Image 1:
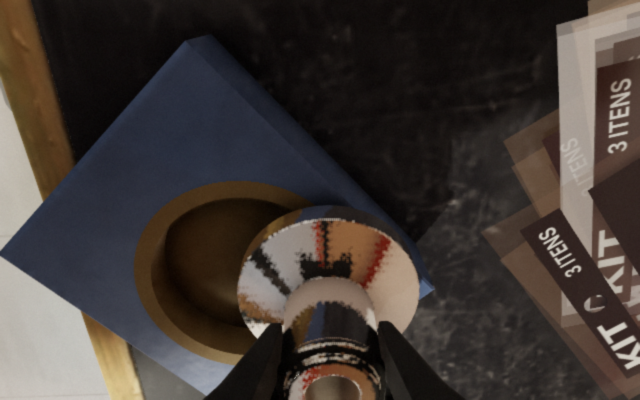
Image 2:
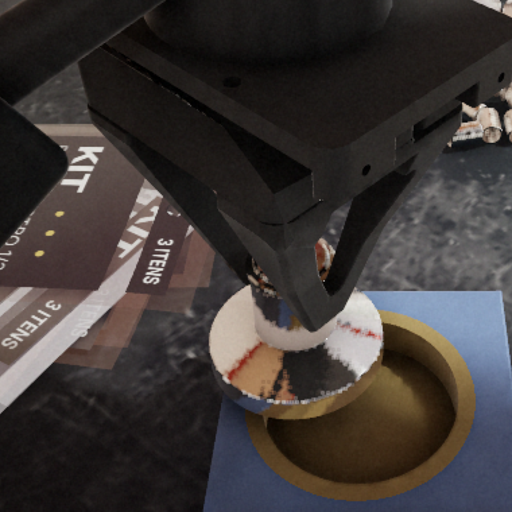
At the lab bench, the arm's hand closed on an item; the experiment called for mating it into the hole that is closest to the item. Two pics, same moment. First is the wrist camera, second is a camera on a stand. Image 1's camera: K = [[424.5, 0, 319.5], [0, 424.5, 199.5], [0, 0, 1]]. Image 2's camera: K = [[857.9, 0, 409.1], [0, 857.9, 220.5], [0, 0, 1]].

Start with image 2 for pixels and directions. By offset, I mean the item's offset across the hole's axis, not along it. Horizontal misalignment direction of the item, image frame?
left
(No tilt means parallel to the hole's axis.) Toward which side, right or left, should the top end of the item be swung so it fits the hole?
left
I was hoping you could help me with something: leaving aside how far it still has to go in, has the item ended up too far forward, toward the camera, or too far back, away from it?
back
